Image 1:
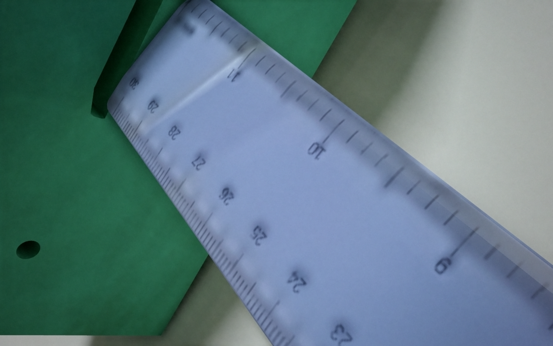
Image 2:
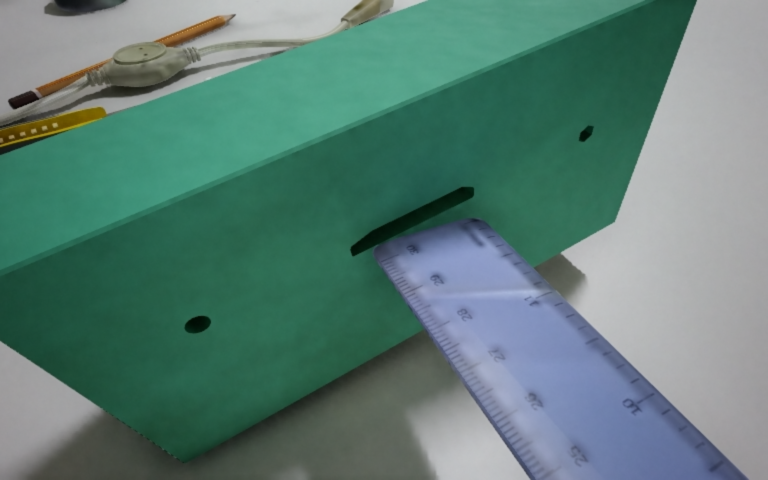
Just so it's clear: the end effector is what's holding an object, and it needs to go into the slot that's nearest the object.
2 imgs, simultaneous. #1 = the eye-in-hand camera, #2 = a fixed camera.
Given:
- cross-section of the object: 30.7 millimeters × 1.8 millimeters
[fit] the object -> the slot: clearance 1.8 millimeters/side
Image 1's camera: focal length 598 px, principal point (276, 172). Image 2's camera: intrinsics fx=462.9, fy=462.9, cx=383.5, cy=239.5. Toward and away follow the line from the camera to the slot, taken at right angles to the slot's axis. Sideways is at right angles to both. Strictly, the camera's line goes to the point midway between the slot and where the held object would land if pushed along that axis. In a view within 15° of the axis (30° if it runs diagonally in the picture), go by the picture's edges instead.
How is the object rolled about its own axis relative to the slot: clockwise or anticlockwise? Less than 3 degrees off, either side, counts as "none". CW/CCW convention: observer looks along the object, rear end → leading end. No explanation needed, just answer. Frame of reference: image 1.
clockwise

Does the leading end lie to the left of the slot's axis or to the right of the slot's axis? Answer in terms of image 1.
right

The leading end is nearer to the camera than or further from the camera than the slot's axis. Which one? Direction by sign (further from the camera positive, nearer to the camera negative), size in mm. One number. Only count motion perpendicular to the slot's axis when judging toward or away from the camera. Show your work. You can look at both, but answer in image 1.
Image 1: leading end at (147, 48), slot at (127, 45)
Image 2: leading end at (425, 230), slot at (414, 218)
Let g be the gap along the axis, d the offset away from image 1's camera, and s the offset to the right in image 1
s ≈ 2.5 mm
In image 1 it looks 3.2 mm out along the axis: 0.5 g + 0.86 d - 0.02 s = 3.2
In image 2 it looks 3.9 mm out along the axis: 0.79 g + 0.43 d + 0.44 s = 3.9
Solving: g = 2.2 mm, d = 2.5 mm
Answer: 2.5

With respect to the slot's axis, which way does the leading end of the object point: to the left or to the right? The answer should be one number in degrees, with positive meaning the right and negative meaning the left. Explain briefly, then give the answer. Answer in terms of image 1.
Leading end at (147, 48)
50 mm back along its center line: (269, 178)
If it were straight, that would be at (275, 176)
The difference has a component of 6.0 px to the left
At about 6.6 px/mm, that's 6.0 / 6.6 = 0.9 mm
Its rear end leans asin(0.9 / 50) = 1° that way, so its leading end points to the right
Answer: 1
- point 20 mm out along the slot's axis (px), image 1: (167, 86)
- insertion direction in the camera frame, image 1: [-0.53, -0.52, 0.67]
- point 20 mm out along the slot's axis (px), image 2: (464, 274)
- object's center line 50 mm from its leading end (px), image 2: (577, 406)
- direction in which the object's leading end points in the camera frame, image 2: [-0.47, -0.62, 0.64]
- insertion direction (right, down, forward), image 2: [-0.48, -0.62, 0.62]
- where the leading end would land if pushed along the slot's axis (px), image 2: (420, 225)
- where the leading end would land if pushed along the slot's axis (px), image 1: (143, 44)
